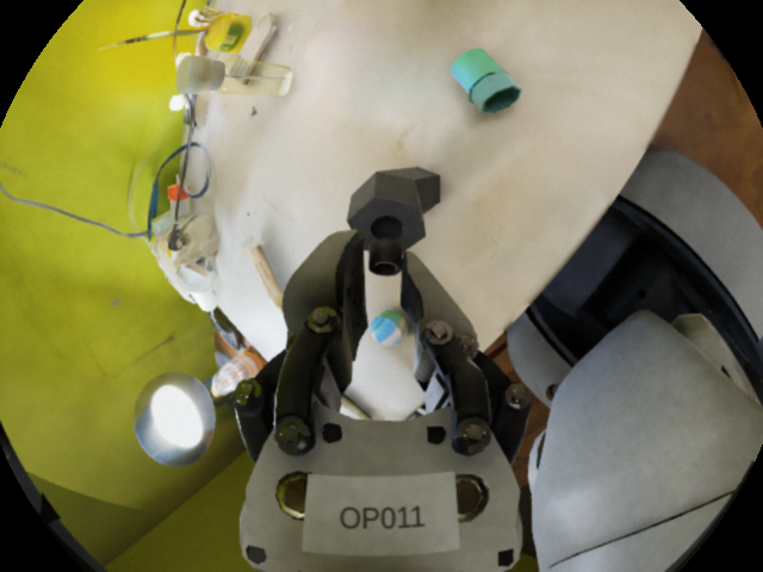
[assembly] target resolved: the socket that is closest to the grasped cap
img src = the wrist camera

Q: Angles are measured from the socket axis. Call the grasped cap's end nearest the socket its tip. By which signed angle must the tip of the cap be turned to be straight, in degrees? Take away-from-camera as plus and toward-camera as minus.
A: +12°
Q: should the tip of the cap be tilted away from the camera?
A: yes
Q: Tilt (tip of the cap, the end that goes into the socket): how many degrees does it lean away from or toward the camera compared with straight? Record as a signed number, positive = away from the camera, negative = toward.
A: -12°
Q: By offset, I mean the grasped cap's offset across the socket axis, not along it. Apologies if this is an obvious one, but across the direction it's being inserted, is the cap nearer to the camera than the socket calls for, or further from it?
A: nearer
